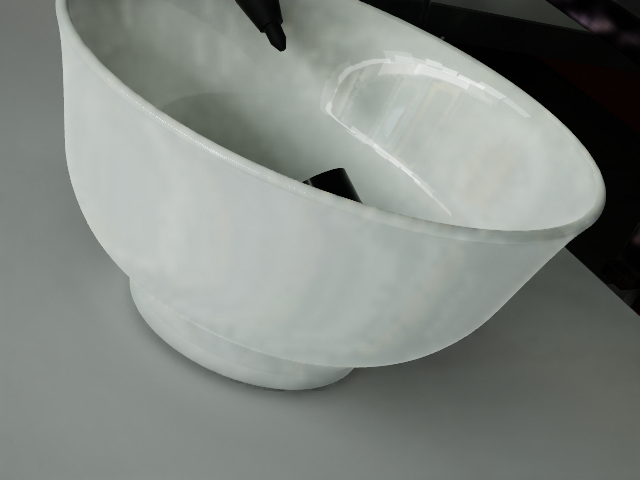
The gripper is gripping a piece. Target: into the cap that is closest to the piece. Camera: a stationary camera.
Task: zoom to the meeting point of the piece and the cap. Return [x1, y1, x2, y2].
[180, 0, 430, 250]
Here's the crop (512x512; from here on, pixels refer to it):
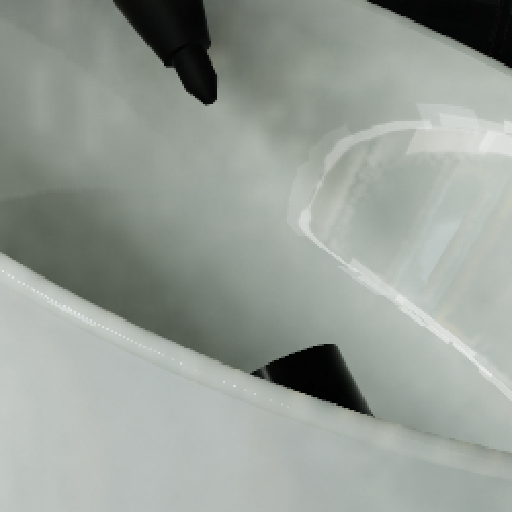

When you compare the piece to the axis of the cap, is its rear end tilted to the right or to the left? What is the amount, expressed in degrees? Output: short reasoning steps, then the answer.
Leading end at (211, 104)
10 mm back along its center line: (175, 29)
If it were straight, that would be at (176, 29)
The difference has a component of 0.4 px to the left
At about 8.65 px/mm, that's 0.4 / 8.65 = 0.0 mm
Its rear end leans asin(0.0 / 10) = 0° that way
So: 0°

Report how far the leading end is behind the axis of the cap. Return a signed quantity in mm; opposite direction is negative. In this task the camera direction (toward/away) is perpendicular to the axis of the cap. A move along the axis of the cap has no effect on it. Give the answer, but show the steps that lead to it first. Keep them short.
Leading end at (211, 104), cap at (276, 375)
Gap along the axis ≈ 31.6 mm
Pushed straight in, it lands at (326, 347)
Its miss has a component of 3.5 px toward the viewer
Scale that way ≈ 1.77 px/mm
Offset = 3.5 / 1.77 = 2.0 mm
So: -2.0
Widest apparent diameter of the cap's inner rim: 118 px
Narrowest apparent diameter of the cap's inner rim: 24 px
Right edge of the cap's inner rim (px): (329, 350)
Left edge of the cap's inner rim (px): (222, 400)
